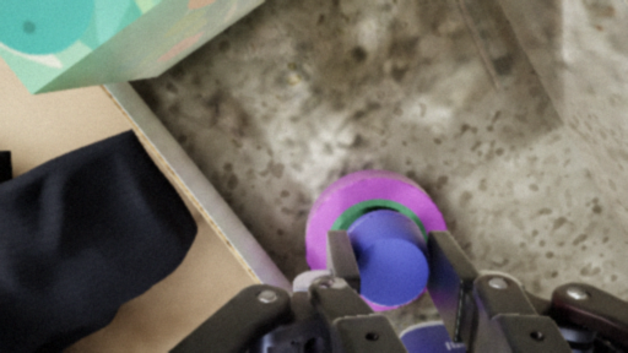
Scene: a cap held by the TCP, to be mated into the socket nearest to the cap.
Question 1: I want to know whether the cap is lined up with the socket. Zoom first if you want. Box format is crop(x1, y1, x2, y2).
crop(280, 150, 470, 340)
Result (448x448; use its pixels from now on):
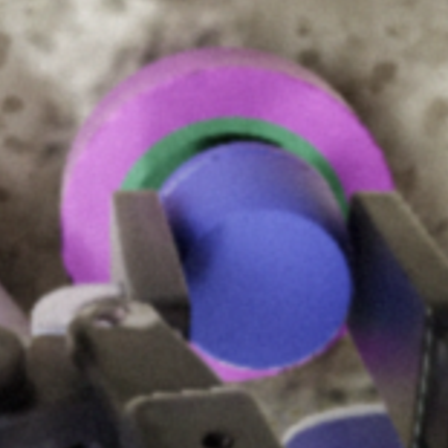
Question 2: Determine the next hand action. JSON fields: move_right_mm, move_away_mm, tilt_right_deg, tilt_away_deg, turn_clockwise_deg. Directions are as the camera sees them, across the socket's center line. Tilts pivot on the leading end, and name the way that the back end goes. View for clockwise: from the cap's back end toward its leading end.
{"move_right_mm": -2.1, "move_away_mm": 4.4, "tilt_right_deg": 0, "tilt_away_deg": 0, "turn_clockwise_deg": 0}
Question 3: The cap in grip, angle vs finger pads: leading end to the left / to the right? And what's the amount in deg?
right, 2°
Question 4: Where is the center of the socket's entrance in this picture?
[229, 231]
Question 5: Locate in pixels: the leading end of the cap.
[243, 232]
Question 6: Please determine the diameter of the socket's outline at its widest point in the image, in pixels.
208 px
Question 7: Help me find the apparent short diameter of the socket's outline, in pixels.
191 px
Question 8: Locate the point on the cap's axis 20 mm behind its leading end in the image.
[262, 286]
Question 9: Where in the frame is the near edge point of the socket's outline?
[197, 138]
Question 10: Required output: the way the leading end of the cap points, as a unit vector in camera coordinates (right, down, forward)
[0.00, -0.25, 0.97]
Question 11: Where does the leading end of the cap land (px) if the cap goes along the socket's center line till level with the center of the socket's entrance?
[233, 205]
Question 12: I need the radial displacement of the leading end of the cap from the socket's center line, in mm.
4.9 mm
